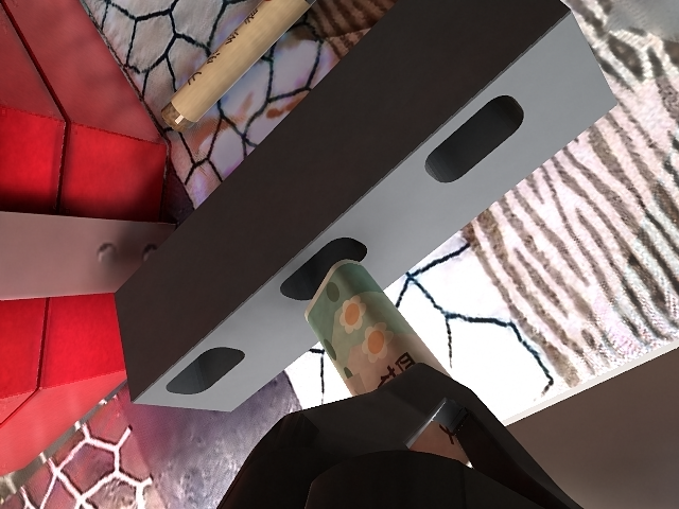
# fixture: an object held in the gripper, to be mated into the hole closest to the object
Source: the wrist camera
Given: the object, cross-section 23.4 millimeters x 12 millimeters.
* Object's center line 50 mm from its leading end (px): (423, 421)
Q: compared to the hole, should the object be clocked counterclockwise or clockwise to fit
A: clockwise
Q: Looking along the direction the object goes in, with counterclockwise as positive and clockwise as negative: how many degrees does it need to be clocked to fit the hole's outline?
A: -12°
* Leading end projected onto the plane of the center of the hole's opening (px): (324, 270)
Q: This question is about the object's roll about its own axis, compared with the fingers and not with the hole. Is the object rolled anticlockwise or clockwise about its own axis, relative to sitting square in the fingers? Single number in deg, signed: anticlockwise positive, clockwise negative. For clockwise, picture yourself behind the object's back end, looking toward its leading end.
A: +1
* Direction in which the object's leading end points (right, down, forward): [-0.43, -0.56, 0.71]
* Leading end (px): (333, 290)
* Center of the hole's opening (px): (323, 270)
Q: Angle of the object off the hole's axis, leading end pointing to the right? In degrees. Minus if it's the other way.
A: -8
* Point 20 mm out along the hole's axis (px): (347, 324)
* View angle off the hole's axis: 56 degrees
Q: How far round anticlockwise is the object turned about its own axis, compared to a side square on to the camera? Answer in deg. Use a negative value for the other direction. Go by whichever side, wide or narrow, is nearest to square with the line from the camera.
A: +33
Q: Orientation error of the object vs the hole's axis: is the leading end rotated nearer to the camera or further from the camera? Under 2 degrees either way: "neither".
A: Further
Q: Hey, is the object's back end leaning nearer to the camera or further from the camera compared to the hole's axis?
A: Nearer
